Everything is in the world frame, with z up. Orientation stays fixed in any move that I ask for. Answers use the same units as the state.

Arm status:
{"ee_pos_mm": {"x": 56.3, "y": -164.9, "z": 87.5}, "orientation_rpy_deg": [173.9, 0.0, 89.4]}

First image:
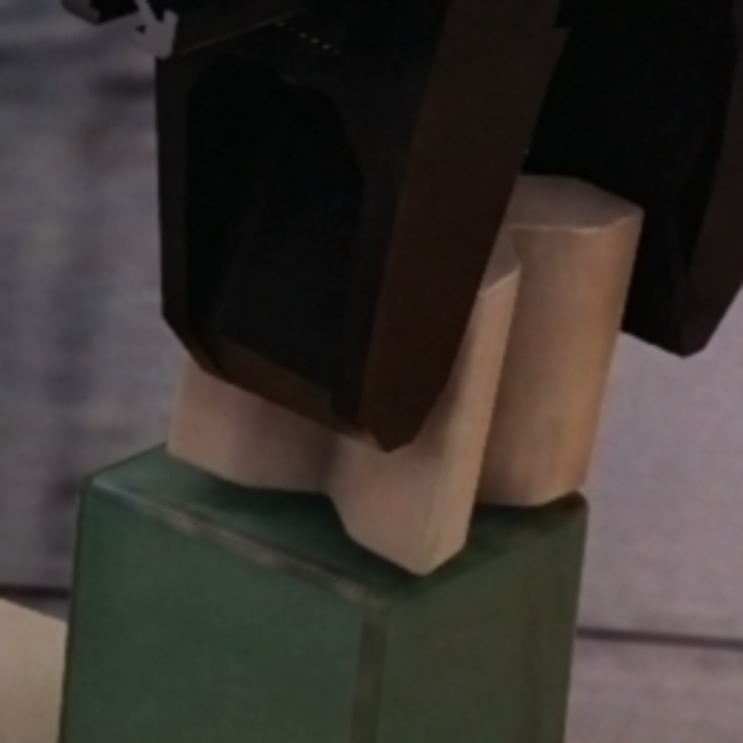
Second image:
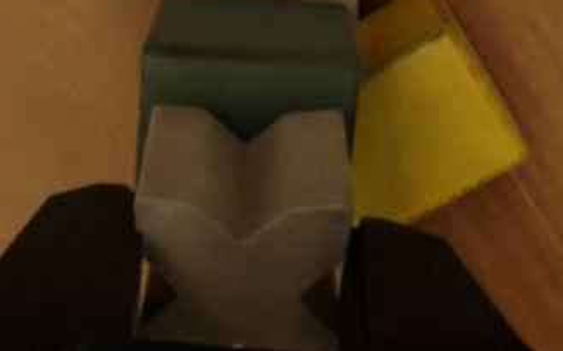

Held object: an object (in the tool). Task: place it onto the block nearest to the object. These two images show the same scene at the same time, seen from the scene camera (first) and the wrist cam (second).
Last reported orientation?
[173.9, 0.0, 89.4]
